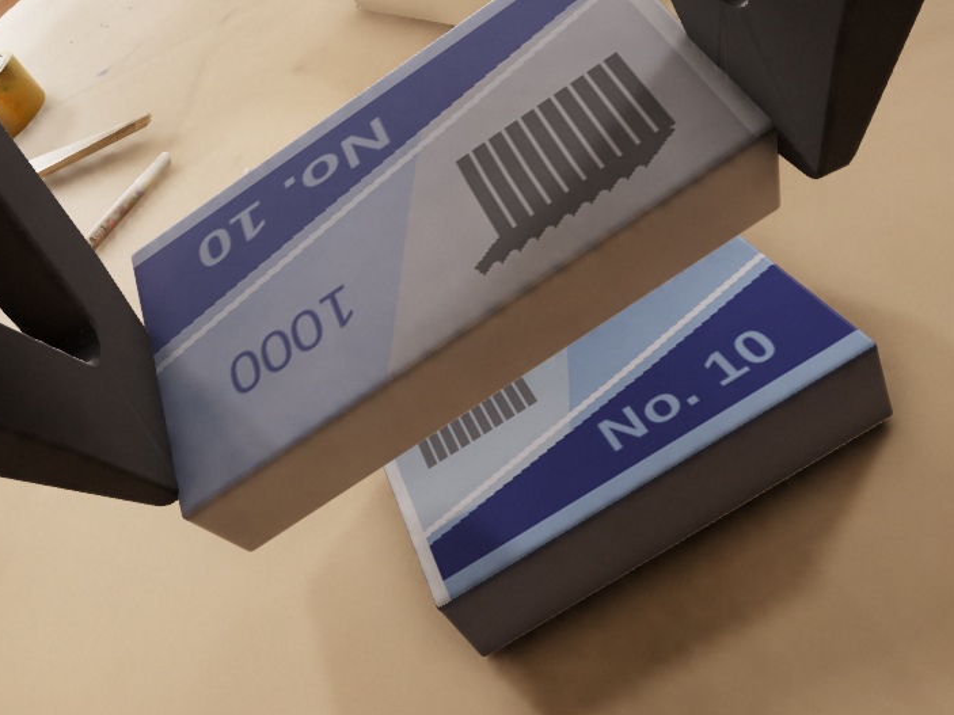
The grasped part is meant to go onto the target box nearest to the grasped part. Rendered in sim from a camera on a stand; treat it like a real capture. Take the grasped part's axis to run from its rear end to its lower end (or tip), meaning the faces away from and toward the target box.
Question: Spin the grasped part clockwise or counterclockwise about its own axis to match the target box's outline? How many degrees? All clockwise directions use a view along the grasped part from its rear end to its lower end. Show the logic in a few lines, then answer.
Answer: Across its lower end, its midline runs from [207, 422] to [703, 90]
Matched to the target box, that would run from [206, 421] to [704, 91]
So it's rolled about 0°
=> 0°

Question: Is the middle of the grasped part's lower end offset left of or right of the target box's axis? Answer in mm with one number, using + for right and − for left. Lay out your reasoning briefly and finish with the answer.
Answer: Lower end at [446, 262], target box at [573, 374]
Gap along the axis ≈ 24.7 mm
Pushed straight on, it lands at [529, 395]
Its miss has a component of 48.7 px left
Scale that way ≈ 8.31 px/mm
Offset = 48.7 / 8.31 = 5.9 mm
=> -5.9

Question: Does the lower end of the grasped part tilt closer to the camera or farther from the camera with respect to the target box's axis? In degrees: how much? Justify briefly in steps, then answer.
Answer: If it were straight, the grasped part would be seen about 51° from end-on
It's seen about 35° from end-on
Its rear end leans 51 - 35 = 16° closer to the camera, so its lower end points farther from the camera
=> farther, 16°

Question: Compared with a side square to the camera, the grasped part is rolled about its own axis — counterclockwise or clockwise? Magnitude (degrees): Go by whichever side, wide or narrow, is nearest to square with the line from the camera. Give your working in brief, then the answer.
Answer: Across its lower end, its midline runs from [207, 422] to [703, 90]
Square to the camera, that would run from [203, 411] to [713, 98]
So it's rolled about 3° counterclockwise
=> counterclockwise, 3°

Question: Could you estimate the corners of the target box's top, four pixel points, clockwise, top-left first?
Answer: [346, 400], [681, 188], [892, 339], [437, 611]

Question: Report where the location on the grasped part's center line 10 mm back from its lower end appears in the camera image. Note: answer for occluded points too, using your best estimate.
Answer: [415, 213]

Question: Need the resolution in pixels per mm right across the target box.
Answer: 8.4

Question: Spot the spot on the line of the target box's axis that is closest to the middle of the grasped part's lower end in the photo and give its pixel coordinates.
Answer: [495, 236]
